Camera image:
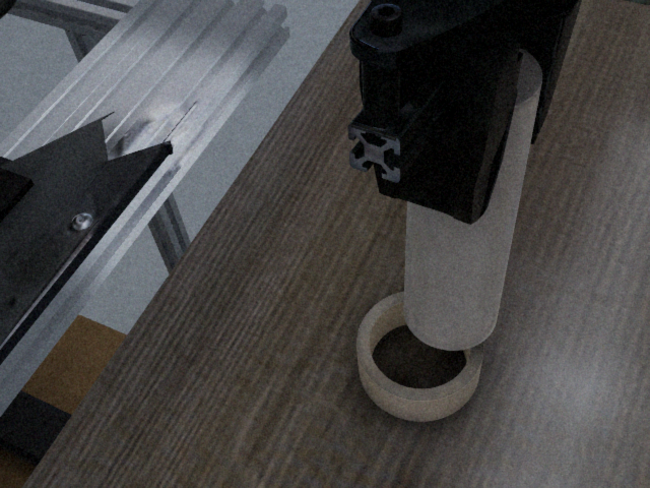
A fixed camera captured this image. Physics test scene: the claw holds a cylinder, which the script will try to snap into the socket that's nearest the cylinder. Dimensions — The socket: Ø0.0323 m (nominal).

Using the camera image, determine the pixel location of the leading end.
(449, 312)
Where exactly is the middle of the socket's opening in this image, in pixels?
(419, 342)
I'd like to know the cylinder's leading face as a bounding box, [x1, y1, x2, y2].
[403, 276, 496, 351]
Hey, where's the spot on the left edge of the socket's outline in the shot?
(369, 337)
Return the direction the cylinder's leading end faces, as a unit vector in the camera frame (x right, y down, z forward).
[0.06, 0.67, 0.74]
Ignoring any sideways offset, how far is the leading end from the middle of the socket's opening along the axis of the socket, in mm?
7 mm
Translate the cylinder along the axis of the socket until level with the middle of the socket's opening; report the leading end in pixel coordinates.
(448, 324)
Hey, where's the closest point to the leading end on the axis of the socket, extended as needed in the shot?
(420, 330)
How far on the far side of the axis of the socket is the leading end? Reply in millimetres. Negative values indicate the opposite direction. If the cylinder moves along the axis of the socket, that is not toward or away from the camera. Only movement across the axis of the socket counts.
8
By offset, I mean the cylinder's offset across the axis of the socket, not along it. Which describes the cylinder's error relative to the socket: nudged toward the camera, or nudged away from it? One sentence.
It's nudged away from the camera.
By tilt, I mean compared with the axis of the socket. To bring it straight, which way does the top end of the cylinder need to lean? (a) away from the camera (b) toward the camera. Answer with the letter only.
b
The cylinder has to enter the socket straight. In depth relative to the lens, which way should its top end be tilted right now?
Toward the lens
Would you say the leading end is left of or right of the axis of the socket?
right
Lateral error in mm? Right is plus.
9 mm
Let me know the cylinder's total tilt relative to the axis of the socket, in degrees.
5.3
